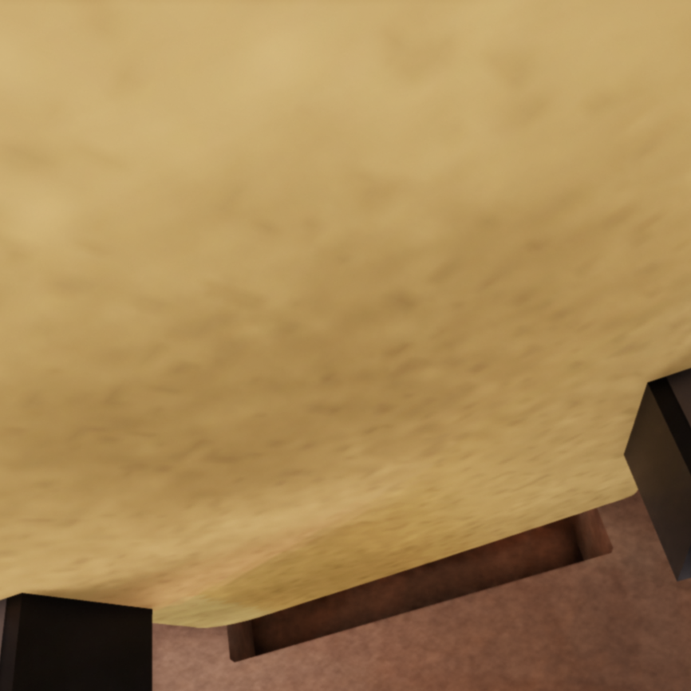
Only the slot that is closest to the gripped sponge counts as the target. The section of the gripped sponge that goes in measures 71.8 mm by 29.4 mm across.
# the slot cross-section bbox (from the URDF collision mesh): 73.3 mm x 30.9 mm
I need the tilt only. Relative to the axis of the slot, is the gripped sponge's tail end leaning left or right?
Left
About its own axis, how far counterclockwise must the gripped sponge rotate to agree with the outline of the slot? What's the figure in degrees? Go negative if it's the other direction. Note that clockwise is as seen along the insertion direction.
1
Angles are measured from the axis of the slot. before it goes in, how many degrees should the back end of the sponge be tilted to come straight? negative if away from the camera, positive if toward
-11°
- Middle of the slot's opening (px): (408, 527)
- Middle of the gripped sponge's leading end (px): (403, 478)
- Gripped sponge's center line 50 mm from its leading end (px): (303, 355)
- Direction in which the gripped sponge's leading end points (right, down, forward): [0.20, 0.34, 0.92]
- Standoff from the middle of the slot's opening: 20.6 mm
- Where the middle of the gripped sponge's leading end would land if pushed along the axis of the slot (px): (409, 527)
